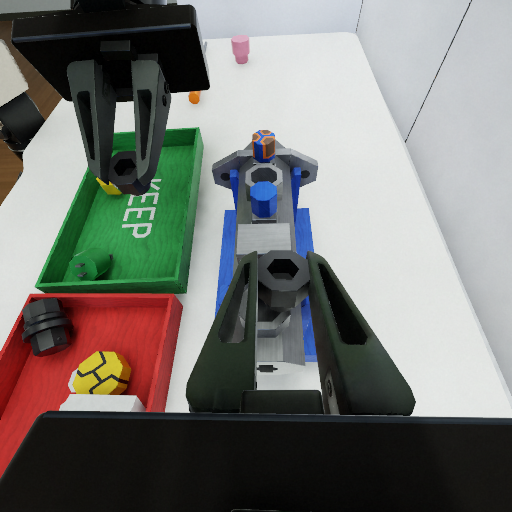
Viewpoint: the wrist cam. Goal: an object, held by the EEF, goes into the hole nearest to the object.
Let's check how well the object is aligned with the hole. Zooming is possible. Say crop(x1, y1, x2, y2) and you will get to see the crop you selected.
crop(210, 210, 340, 340)
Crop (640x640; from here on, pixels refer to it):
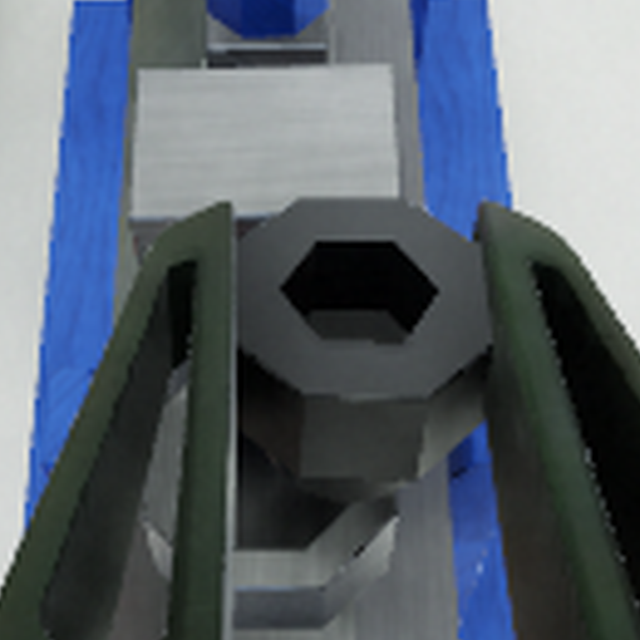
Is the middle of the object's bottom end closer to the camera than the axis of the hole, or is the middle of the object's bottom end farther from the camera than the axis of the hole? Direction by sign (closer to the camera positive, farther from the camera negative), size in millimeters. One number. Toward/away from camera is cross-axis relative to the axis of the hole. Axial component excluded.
-1
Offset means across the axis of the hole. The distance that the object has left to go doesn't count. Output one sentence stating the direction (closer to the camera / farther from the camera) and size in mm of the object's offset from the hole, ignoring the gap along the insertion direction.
The object is 1 mm farther from the camera.
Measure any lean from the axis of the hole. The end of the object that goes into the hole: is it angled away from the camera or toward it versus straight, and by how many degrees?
Toward the camera, 15°
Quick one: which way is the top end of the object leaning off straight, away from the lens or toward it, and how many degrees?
Away from the lens, 15°
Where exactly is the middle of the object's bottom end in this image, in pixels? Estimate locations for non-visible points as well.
(345, 433)
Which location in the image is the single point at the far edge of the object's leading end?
(343, 369)
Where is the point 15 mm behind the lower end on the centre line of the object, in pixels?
(355, 334)
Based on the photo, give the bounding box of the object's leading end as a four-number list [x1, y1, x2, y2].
[262, 369, 429, 503]
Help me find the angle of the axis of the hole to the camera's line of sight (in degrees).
22
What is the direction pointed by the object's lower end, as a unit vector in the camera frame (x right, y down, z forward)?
[0.00, 0.72, 0.69]
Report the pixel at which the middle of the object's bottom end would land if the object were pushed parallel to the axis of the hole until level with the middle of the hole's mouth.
(344, 452)
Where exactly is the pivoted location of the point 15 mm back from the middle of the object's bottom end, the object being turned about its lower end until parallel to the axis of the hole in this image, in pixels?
(350, 368)
